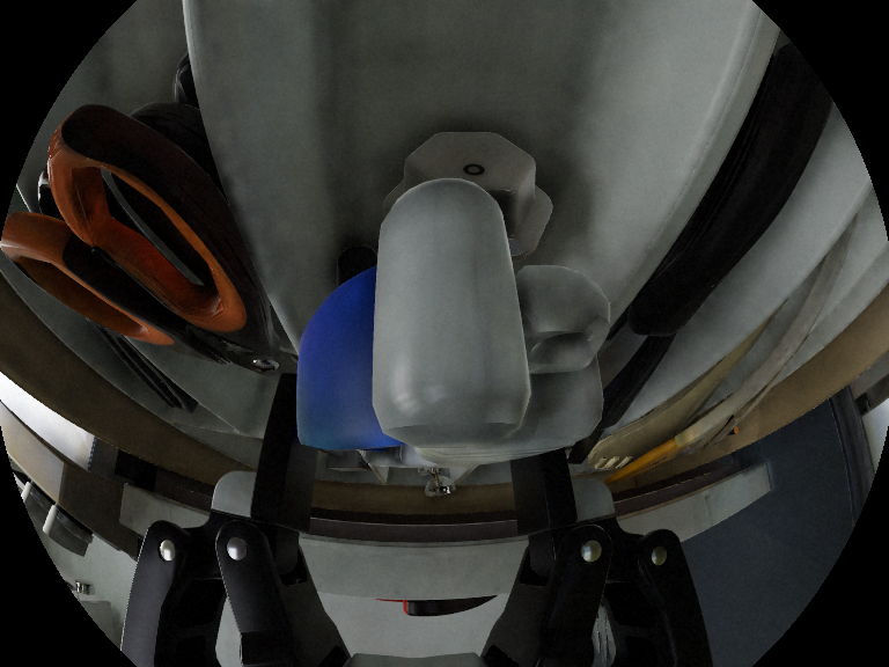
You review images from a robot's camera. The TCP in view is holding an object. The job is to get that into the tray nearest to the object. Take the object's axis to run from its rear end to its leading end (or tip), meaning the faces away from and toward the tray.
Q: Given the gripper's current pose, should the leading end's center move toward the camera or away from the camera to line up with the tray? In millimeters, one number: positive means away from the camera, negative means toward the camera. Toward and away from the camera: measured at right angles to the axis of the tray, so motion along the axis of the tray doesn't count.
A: +4.9
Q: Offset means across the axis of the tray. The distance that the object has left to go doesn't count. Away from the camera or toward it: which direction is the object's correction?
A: Away from the camera.
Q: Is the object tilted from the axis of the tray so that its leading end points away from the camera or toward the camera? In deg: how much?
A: 8.4° toward
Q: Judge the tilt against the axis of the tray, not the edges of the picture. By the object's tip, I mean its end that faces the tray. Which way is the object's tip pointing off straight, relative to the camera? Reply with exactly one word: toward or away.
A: toward
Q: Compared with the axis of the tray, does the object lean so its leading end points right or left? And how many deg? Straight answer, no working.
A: 1.3° right
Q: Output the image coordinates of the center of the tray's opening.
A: (440,354)
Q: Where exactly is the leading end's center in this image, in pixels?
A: (414,383)
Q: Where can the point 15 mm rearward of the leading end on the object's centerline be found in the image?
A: (412,434)
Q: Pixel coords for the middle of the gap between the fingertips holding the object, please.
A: (414,385)
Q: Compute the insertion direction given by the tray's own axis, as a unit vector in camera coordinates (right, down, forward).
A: [-0.03, -0.83, 0.56]
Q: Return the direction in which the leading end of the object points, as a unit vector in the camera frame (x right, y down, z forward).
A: [0.00, -0.90, 0.44]
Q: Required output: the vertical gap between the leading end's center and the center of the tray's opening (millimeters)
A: 12.5
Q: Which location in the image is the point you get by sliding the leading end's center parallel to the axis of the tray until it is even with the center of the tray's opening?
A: (414,346)
